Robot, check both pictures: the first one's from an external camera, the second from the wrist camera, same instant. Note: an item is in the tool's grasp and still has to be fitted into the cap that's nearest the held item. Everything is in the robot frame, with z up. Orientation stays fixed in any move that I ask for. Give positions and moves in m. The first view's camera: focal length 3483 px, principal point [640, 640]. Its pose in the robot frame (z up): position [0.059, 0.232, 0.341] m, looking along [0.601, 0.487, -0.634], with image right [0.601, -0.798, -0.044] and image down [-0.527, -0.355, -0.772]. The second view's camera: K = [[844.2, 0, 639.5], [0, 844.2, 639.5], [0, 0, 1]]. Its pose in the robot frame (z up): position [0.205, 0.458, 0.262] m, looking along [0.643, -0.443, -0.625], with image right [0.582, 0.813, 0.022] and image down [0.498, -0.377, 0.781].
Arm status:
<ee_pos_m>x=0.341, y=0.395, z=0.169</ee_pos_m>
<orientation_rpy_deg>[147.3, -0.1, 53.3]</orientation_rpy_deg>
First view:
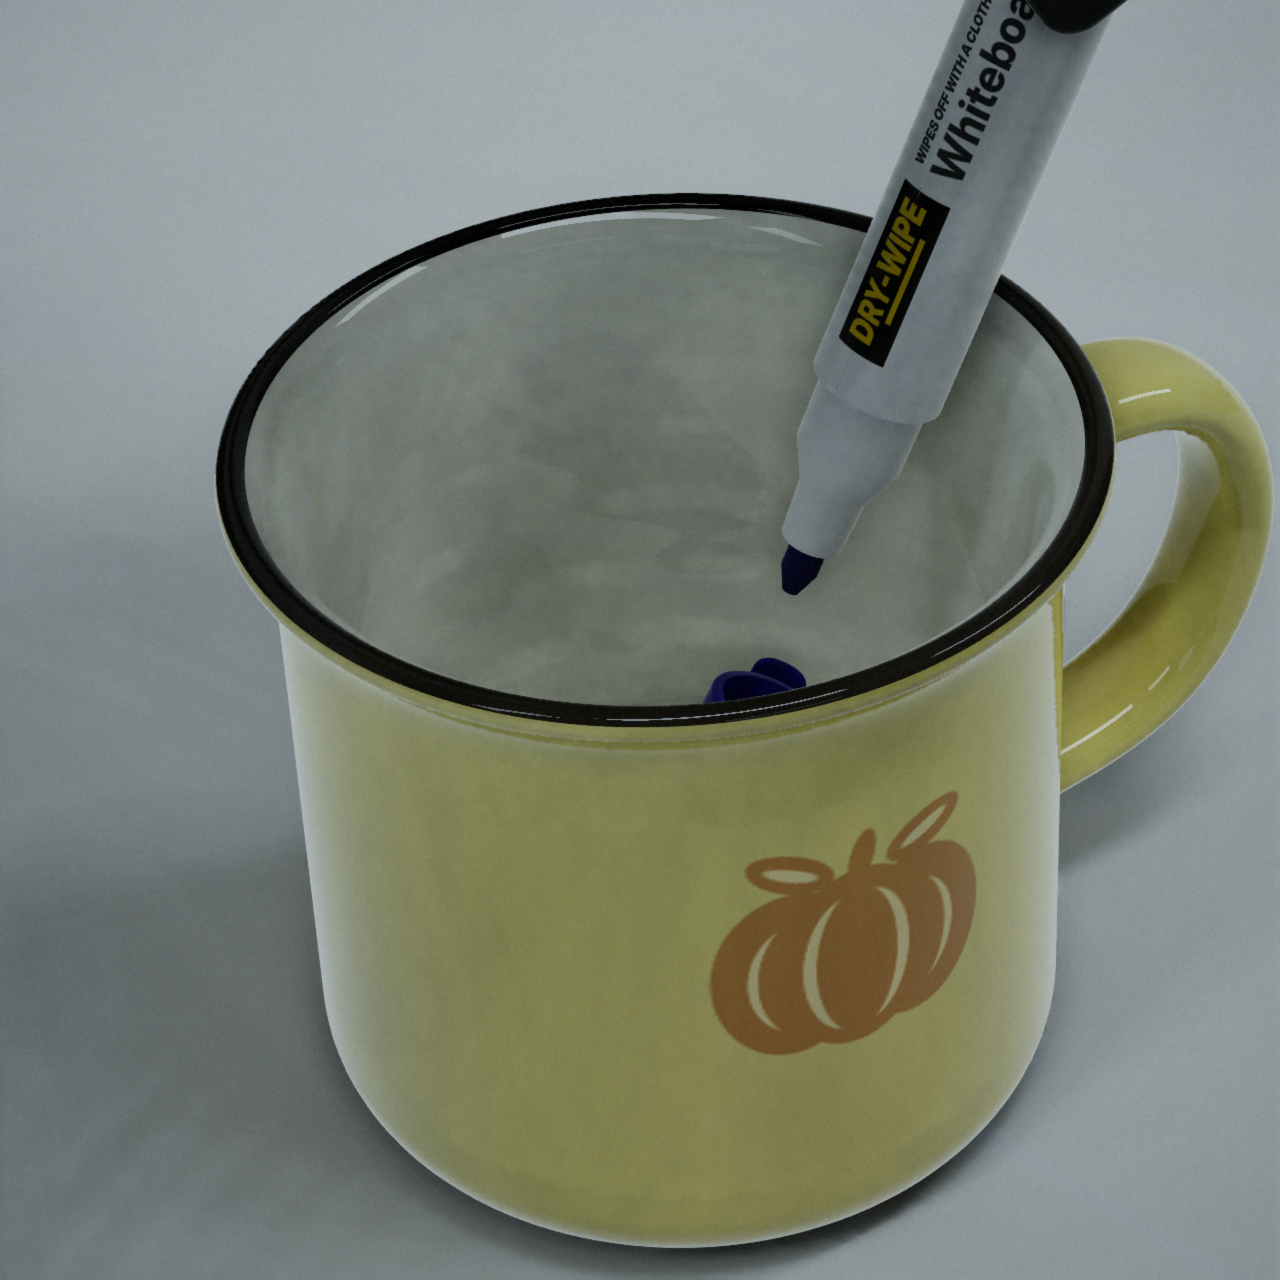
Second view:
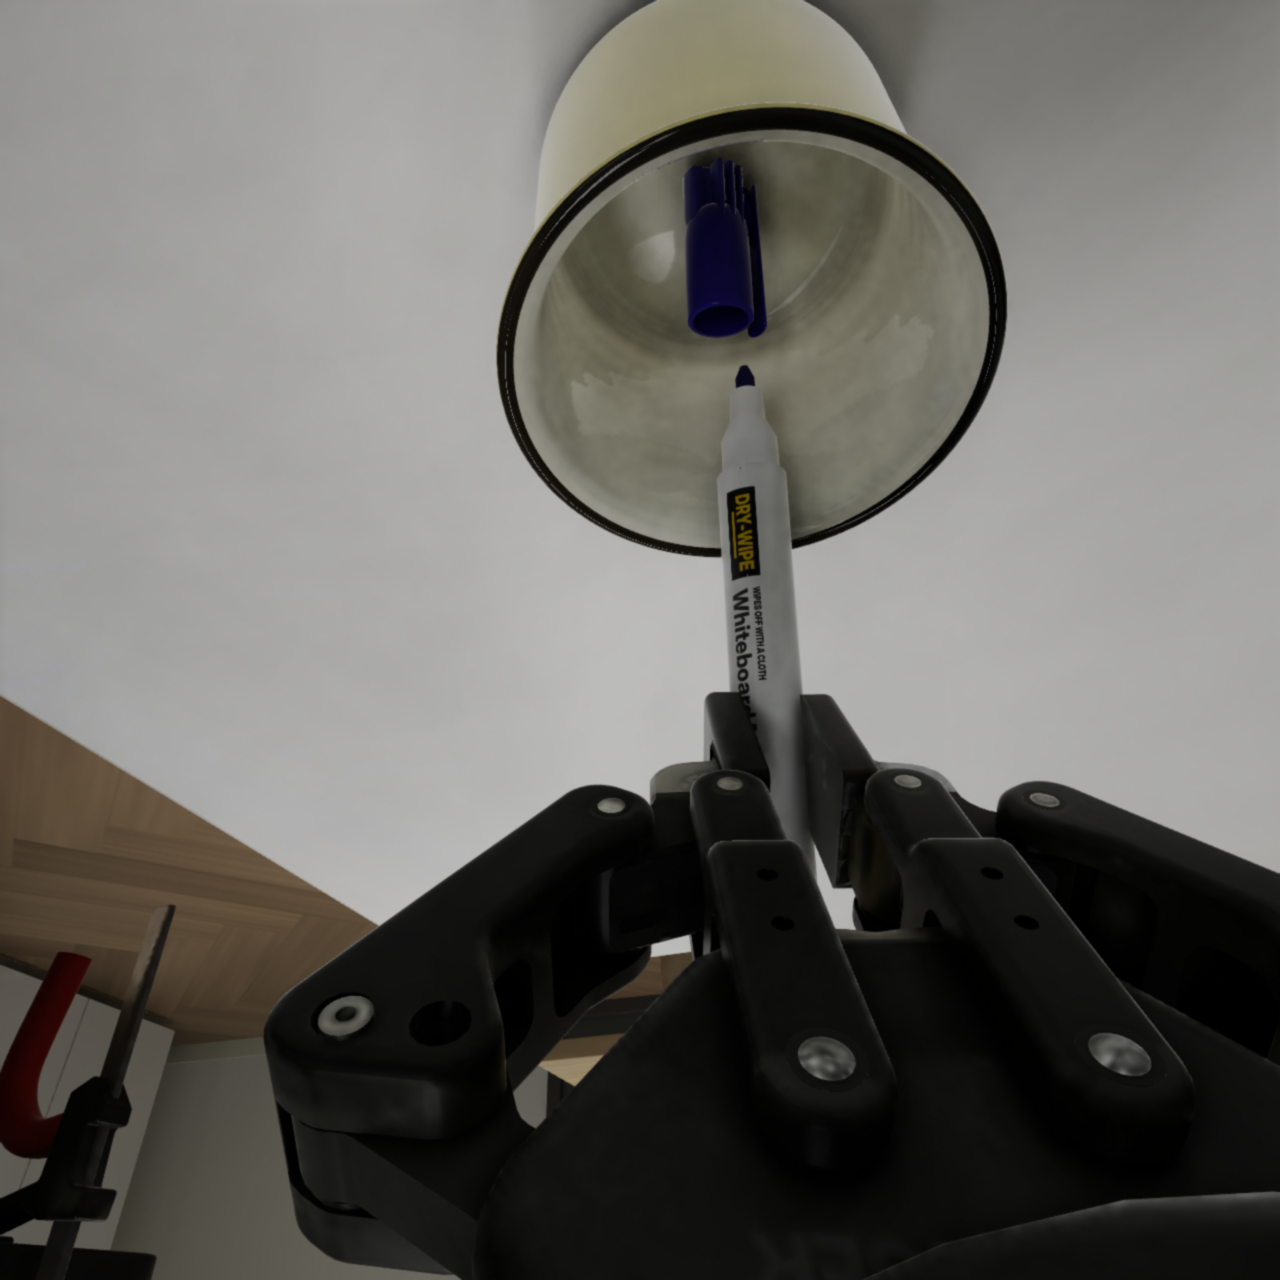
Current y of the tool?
0.395 m
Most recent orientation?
[147.3, -0.1, 53.3]
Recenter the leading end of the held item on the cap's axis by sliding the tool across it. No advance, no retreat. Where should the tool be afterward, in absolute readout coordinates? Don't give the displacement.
x=0.341, y=0.390, z=0.168
